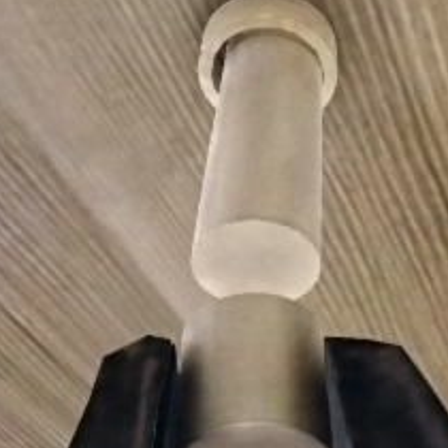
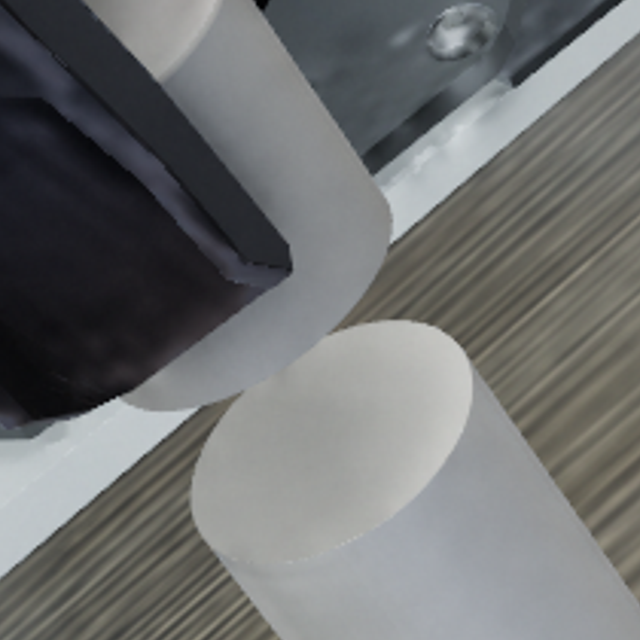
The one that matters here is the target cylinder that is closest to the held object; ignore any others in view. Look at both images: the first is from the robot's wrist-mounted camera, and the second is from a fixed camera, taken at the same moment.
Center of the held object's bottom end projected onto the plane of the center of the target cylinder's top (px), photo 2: (345, 428)
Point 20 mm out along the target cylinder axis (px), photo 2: (220, 290)
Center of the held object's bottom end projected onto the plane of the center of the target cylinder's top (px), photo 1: (258, 271)
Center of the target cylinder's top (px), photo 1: (256, 266)
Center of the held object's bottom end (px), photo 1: (252, 339)
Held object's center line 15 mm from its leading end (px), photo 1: (254, 402)
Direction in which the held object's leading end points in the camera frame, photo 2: [0.53, 0.70, 0.49]
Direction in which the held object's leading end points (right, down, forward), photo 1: [-0.09, -0.63, 0.77]
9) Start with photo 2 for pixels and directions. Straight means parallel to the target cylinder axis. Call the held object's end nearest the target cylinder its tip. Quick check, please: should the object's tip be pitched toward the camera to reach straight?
No
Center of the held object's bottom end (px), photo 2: (247, 292)
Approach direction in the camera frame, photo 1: [-0.01, -0.64, 0.77]
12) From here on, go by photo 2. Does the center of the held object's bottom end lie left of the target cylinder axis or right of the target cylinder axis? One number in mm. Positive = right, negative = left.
2
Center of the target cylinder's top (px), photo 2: (329, 439)
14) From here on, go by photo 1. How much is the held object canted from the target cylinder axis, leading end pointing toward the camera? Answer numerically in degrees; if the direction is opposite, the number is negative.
-1
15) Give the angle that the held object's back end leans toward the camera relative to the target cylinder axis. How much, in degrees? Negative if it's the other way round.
1
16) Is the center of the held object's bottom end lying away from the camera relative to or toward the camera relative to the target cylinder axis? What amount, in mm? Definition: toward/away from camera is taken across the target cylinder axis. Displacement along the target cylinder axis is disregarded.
Away, 2 mm
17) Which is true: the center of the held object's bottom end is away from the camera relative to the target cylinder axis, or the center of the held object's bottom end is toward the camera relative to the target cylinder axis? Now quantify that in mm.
Away, 2 mm
